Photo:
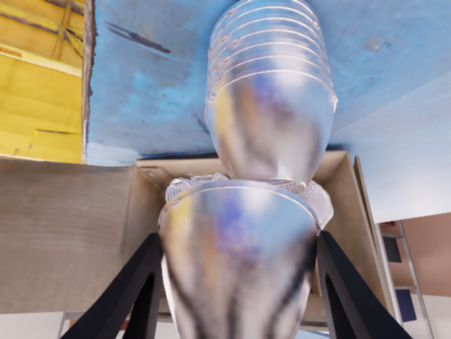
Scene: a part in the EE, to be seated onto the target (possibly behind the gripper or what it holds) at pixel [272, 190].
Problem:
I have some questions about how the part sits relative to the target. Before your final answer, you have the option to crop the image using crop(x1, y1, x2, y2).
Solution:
crop(120, 99, 360, 339)
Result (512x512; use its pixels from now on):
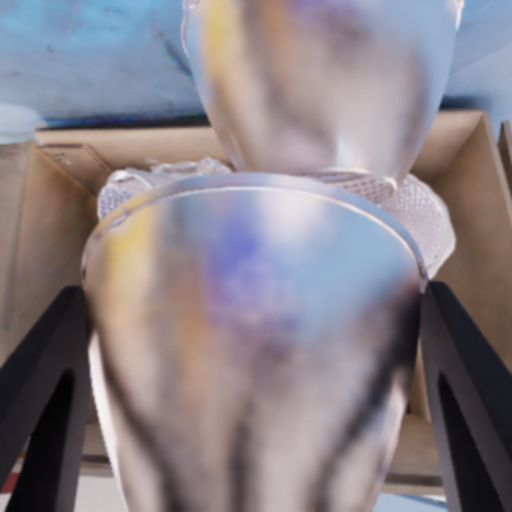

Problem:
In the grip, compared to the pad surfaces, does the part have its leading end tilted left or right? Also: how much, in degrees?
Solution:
left, 0.1°

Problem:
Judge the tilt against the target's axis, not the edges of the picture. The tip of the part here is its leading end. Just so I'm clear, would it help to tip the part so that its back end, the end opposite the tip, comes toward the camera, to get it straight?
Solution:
No

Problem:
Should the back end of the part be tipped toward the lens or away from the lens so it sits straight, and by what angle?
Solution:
Away from the lens, 23.0°
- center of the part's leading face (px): (249, 286)
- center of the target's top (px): (324, 195)
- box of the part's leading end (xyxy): [83, 171, 422, 359]
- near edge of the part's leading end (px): (233, 171)
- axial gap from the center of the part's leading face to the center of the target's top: 20.8 mm
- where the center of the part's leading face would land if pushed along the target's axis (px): (250, 194)
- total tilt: 23.1°
